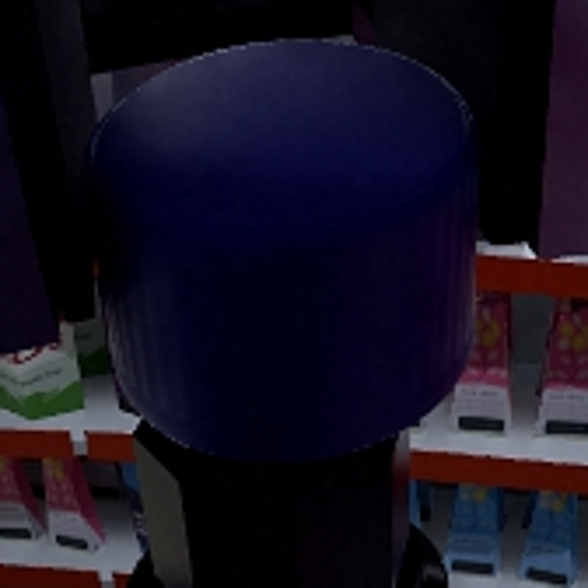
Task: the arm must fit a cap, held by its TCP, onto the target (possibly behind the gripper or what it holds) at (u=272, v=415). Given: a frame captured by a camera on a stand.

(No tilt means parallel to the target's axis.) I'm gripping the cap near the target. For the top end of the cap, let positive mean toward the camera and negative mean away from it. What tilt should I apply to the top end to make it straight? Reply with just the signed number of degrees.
-17
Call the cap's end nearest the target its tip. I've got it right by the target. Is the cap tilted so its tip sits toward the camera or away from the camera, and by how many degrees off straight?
Tip away from the camera, 17°
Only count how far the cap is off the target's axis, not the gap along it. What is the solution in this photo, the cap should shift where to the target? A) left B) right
A
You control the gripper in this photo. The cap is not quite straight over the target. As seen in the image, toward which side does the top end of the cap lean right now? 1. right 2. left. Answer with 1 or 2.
2
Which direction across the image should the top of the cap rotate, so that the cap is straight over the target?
Right
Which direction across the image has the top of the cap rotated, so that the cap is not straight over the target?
Left
